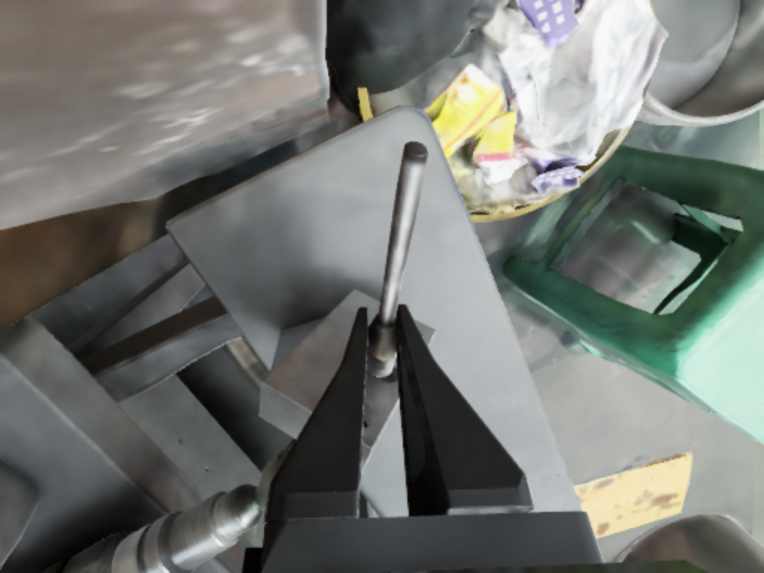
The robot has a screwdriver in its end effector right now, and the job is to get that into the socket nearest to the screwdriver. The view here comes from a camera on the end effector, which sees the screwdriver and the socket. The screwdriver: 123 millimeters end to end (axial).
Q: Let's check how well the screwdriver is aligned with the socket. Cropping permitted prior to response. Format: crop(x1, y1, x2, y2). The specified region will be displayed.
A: crop(310, 290, 480, 460)
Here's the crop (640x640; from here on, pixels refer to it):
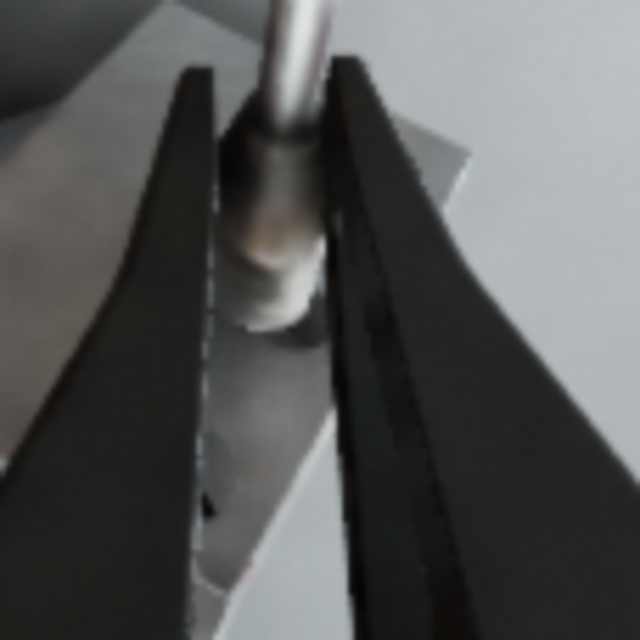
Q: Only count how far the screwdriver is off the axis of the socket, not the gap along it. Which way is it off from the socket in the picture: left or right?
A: Left
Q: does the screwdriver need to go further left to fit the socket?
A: no
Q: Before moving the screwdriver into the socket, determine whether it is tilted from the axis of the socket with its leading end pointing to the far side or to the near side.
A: Far side
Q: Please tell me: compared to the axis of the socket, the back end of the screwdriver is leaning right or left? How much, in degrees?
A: Left, 2.8°
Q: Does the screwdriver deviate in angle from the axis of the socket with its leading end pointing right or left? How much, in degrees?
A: Right, 2.8°
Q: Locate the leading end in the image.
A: (253, 282)
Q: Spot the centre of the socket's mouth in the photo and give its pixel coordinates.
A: (277, 305)
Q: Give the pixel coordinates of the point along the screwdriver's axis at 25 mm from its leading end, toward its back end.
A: (268, 203)
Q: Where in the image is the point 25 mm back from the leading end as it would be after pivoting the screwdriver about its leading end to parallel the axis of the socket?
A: (301, 145)
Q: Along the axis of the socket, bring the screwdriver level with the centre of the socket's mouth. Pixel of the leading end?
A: (246, 299)
